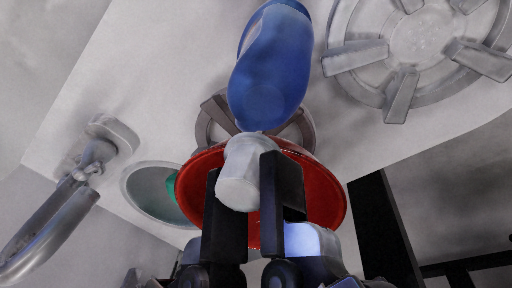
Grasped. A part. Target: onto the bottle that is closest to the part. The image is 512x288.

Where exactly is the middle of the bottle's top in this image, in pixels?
[263, 105]
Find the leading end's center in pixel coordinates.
[254, 155]
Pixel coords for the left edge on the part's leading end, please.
[226, 147]
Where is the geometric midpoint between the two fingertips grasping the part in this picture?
[253, 166]
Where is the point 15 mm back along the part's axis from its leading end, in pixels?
[244, 179]
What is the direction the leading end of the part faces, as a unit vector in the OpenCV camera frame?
[0.25, -0.60, 0.76]
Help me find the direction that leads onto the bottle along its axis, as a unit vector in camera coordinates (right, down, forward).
[0.12, -0.65, 0.75]
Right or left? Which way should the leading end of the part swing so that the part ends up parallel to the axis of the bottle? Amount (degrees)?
8° left
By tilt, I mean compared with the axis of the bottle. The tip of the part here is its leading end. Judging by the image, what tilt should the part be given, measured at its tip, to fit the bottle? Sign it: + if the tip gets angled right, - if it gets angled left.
-8°
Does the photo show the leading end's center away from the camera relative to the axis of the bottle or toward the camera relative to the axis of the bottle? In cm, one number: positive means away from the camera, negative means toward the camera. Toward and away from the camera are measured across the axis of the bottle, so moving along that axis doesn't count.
0.5
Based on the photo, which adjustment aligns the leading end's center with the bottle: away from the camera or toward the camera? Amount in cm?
0.5 cm toward
